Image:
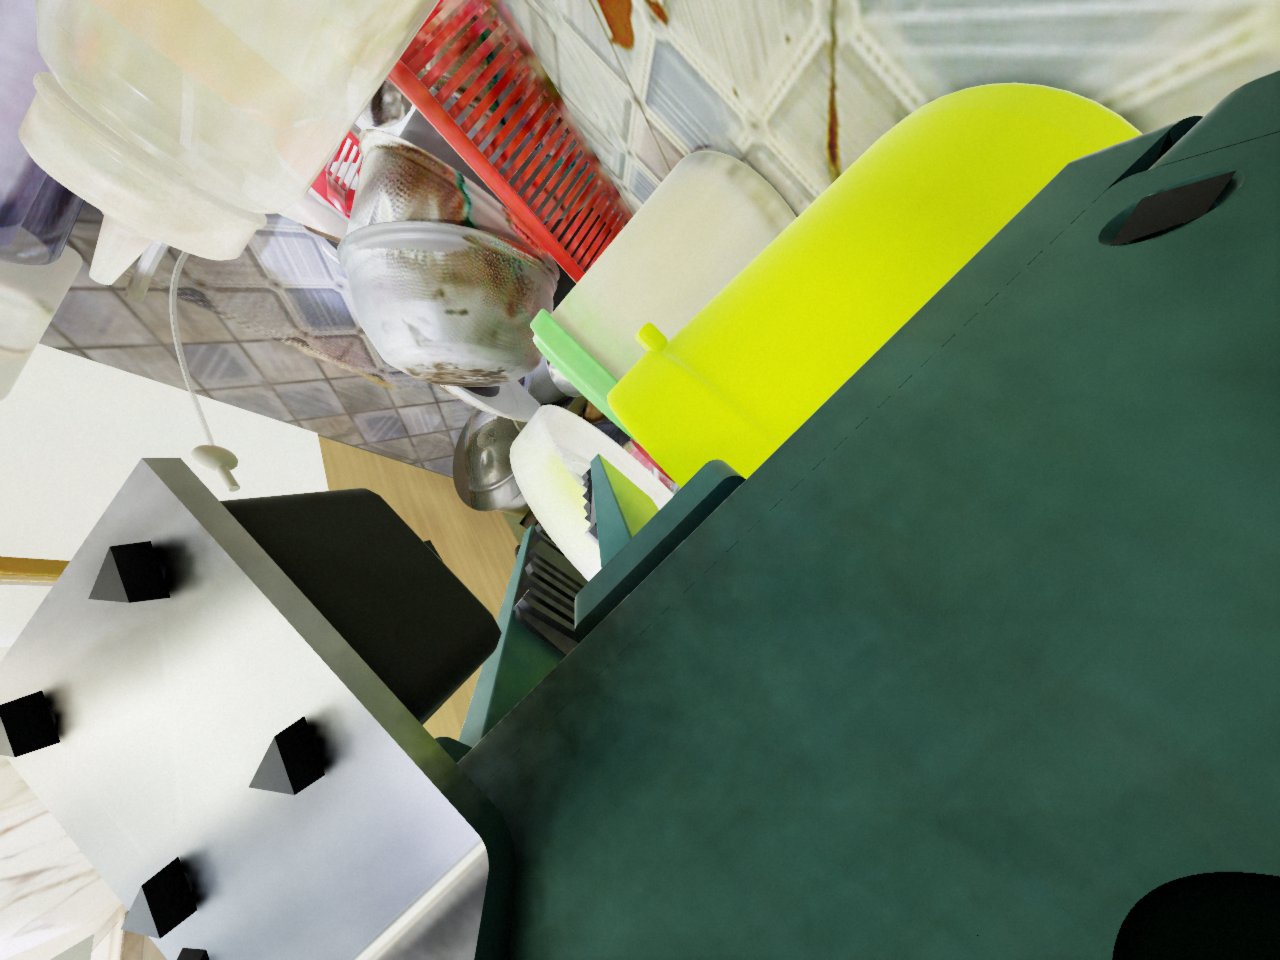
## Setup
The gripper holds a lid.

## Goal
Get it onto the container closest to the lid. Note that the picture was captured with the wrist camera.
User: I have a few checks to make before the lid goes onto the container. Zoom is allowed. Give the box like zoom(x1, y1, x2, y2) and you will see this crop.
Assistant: zoom(280, 280, 760, 760)
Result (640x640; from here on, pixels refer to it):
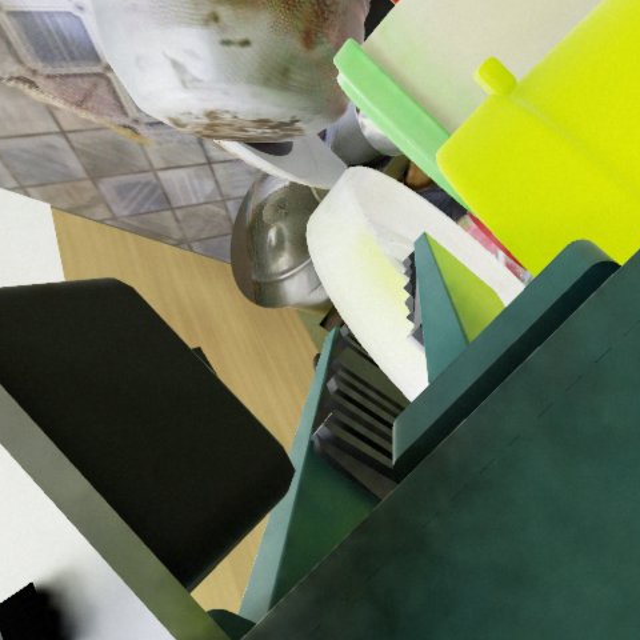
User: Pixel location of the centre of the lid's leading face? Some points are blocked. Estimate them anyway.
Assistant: [504, 301]
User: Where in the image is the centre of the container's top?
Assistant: [581, 295]
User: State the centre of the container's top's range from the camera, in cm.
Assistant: 16.6 cm
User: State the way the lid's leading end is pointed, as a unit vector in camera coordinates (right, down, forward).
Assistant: [0.69, -0.71, -0.17]
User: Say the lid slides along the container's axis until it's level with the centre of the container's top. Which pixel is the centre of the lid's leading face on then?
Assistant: [545, 259]
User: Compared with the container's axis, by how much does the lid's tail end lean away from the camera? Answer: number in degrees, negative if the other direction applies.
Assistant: 0
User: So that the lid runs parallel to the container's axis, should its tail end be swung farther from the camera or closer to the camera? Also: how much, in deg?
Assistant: 0°
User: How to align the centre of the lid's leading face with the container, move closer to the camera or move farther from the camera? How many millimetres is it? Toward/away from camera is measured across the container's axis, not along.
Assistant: Can't tell exactly from this view: somewhere between 21.0 mm closer and 0.0 mm. A closer look or another angle would help.
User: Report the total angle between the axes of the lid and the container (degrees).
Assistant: 1
